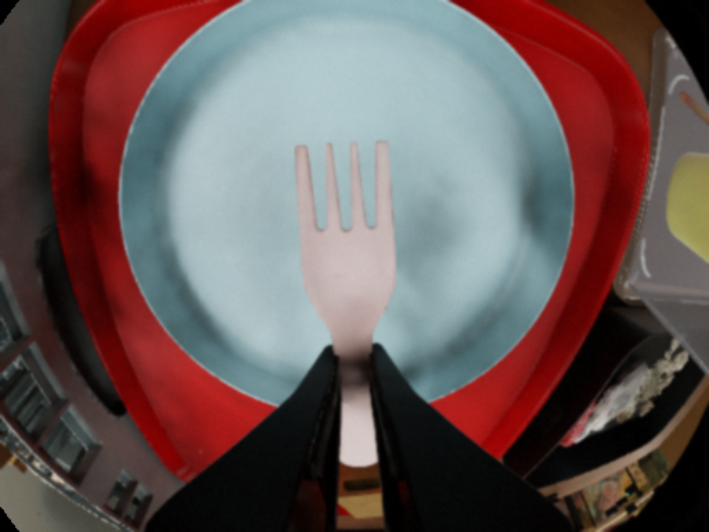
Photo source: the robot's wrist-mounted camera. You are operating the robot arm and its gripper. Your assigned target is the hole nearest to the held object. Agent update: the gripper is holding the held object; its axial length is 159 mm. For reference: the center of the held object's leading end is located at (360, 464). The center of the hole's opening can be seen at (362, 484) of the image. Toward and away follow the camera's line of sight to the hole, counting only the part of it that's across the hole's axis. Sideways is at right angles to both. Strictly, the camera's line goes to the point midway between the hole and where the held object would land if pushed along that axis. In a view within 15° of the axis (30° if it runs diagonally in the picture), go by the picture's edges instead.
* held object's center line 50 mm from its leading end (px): (357, 422)
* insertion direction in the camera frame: [0.29, 0.87, 0.41]
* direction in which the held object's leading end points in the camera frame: [0.04, 0.87, 0.49]
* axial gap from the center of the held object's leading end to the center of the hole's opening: 23.1 mm
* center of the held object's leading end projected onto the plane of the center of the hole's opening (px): (370, 479)
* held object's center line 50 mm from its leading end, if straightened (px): (328, 418)
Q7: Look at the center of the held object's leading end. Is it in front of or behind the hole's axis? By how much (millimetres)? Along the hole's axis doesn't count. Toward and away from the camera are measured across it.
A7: behind, 0.3 mm
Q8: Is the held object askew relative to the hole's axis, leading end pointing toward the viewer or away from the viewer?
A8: away
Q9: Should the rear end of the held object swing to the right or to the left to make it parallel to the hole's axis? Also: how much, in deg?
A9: left, 11 degrees
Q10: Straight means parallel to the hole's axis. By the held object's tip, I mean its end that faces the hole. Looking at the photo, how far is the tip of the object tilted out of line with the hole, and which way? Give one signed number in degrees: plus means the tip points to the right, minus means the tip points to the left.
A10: -11°
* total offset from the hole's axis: 6.2 mm
